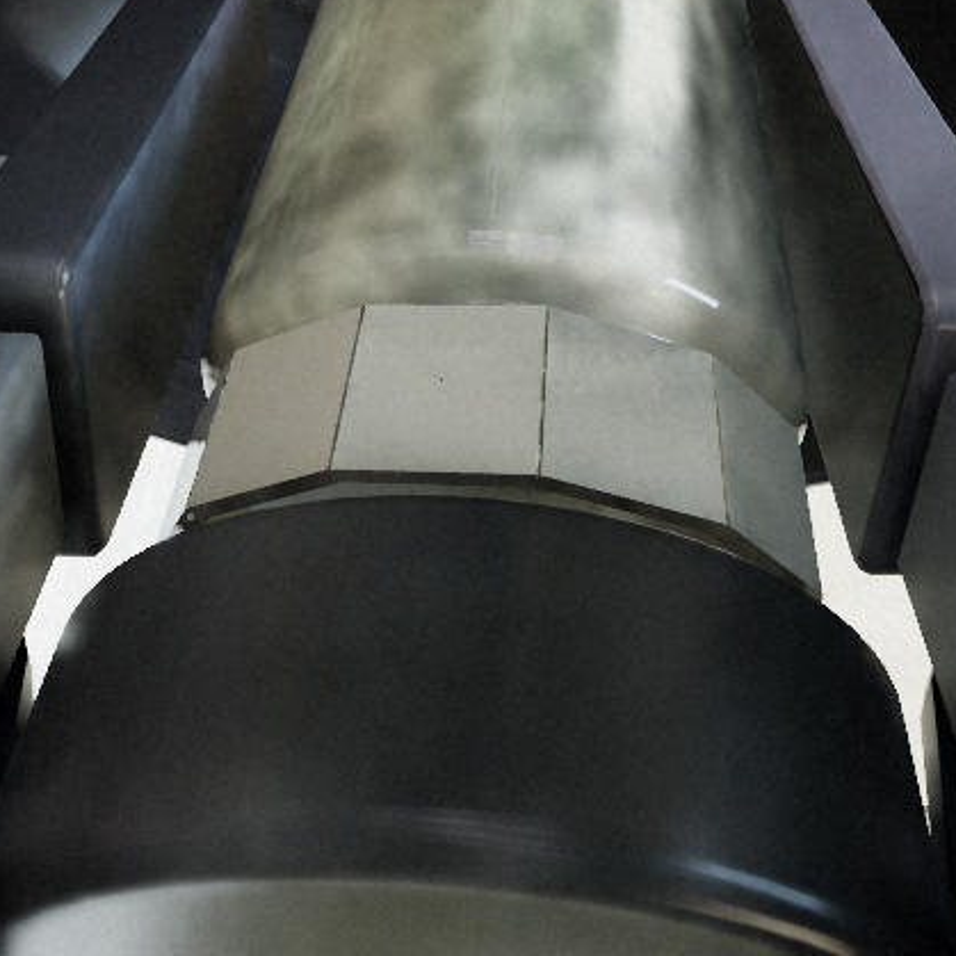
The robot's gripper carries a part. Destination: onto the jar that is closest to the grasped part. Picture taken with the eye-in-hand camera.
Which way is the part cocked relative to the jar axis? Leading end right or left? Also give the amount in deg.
0 degrees
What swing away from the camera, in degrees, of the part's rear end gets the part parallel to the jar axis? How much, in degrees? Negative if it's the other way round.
6
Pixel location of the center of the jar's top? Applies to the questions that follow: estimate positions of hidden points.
(484, 615)
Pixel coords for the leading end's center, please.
(475, 716)
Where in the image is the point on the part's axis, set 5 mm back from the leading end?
(465, 852)
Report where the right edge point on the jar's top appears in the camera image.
(819, 649)
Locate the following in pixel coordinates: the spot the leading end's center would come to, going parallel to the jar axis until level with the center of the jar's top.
(484, 616)
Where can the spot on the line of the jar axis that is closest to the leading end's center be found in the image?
(475, 716)
